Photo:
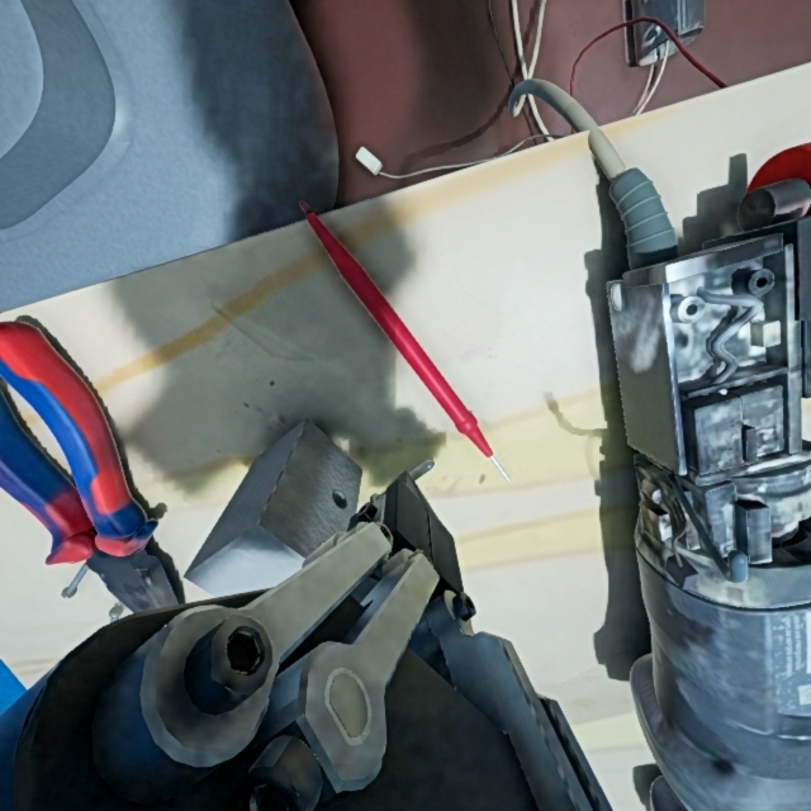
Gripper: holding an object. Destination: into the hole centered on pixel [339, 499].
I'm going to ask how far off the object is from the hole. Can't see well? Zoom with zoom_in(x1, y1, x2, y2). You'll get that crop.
zoom_in(310, 420, 470, 580)
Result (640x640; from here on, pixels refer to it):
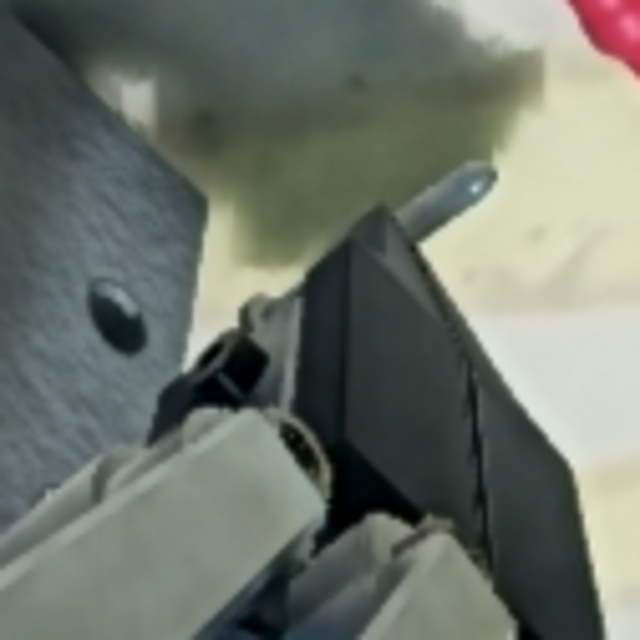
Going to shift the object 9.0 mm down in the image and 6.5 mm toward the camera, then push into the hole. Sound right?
No. That move goes the wrong way. Tilt the object's back end 4° away from the camera, pivoting on its leading end. Move the object 9.0 mm up in the image and 6.5 mm toward the camera. Then slide it straight in.
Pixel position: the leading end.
[254, 336]
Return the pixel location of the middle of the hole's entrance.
[118, 318]
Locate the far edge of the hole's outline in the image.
[137, 307]
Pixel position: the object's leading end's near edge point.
[238, 347]
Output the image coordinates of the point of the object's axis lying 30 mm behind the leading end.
[476, 181]
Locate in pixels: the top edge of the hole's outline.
[97, 284]
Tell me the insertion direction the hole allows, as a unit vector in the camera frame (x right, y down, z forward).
[-0.78, 0.56, 0.27]
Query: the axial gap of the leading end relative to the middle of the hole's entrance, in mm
8.4 mm
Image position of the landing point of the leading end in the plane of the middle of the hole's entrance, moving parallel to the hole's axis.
[193, 375]
